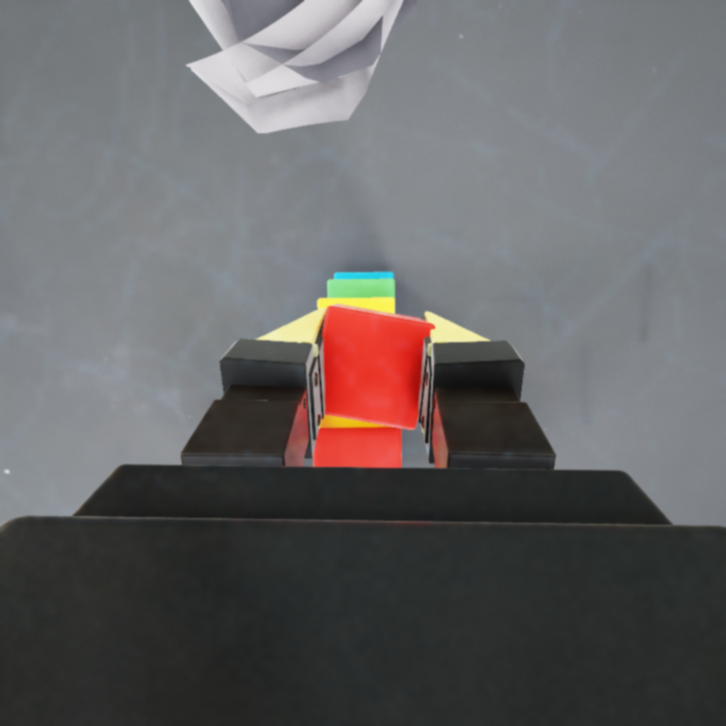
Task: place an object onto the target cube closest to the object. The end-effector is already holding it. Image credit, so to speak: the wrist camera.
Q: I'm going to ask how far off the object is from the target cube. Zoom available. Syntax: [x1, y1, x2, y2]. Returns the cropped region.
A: [310, 260, 500, 450]
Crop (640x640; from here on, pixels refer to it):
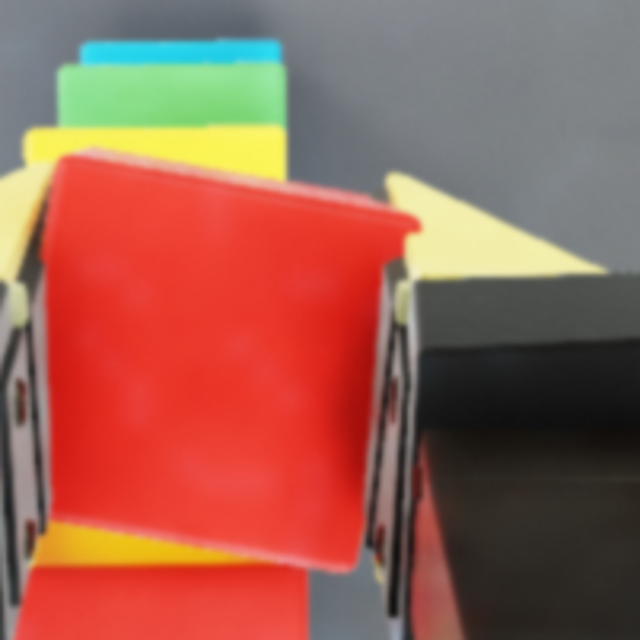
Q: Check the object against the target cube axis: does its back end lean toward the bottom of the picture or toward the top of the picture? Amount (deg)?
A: Down, 2°
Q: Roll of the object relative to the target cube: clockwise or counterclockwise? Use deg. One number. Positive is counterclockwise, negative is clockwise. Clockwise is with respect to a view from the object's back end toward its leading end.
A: -11
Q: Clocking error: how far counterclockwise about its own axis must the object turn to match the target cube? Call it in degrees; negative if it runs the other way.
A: +11
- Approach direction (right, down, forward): [0.03, -0.11, 0.99]
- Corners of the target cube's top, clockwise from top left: (21, 127), (287, 124), (287, 388), (27, 390)
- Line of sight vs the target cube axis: 4°
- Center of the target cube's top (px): (155, 258)
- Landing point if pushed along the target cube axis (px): (213, 299)
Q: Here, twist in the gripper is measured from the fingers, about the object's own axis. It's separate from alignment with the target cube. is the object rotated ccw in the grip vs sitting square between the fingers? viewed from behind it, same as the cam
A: no
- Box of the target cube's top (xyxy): [21, 124, 287, 390]
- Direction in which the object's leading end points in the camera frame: [0.02, -0.14, 0.99]
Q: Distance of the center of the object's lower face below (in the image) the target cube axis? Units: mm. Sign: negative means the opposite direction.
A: +4.7
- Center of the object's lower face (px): (209, 322)
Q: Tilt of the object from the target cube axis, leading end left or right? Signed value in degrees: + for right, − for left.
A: -1
